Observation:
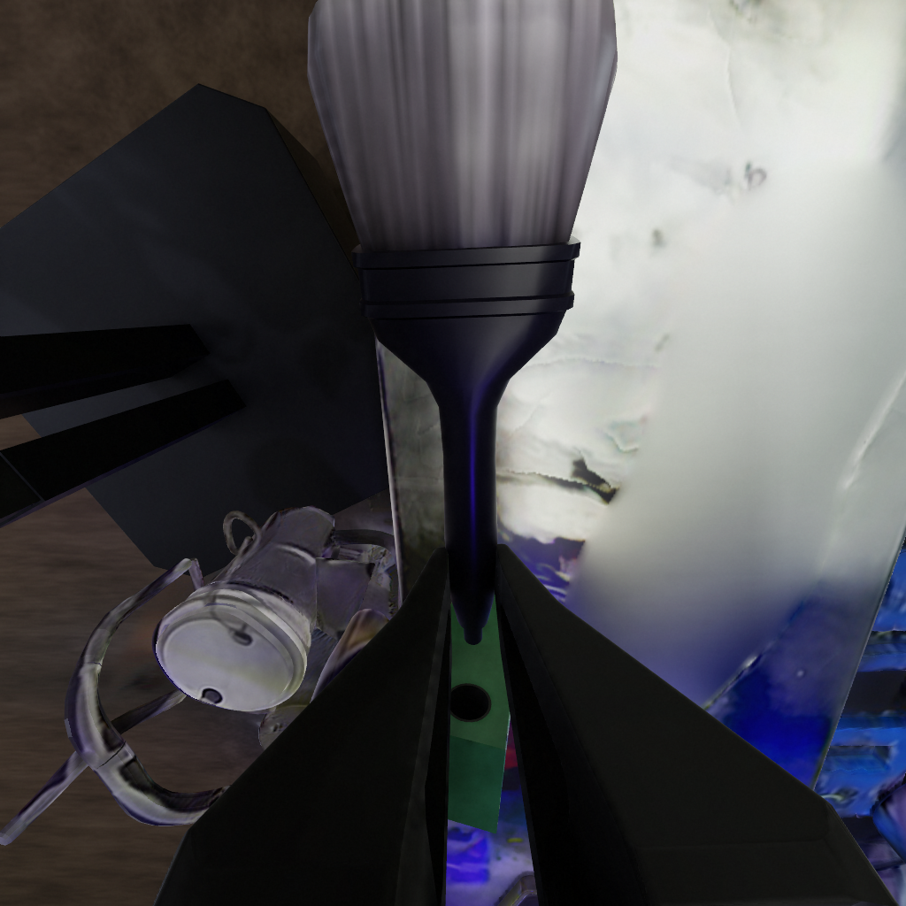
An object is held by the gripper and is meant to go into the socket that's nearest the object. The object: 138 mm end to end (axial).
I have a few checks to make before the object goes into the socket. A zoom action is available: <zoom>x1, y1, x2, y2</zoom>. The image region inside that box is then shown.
<zoom>330, 470, 630, 770</zoom>
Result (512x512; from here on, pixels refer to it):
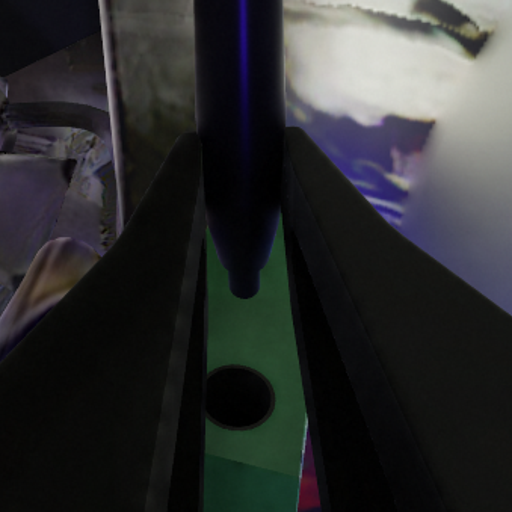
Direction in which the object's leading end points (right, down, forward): [0.04, 0.82, 0.58]
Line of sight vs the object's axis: 31°
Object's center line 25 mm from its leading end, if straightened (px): [251, 164]
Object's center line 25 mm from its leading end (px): [242, 194]
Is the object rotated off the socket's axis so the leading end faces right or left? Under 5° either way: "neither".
neither
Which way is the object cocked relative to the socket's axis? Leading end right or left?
Right
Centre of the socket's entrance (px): [236, 396]
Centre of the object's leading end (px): [244, 284]
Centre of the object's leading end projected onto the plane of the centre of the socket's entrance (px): [237, 397]
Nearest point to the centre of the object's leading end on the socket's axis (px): [243, 283]
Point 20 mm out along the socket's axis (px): [241, 313]
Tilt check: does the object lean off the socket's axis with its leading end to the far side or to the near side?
Far side
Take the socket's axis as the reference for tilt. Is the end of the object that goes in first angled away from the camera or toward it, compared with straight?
away
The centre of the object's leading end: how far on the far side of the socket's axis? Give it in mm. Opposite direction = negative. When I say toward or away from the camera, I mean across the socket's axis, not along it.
-0.2
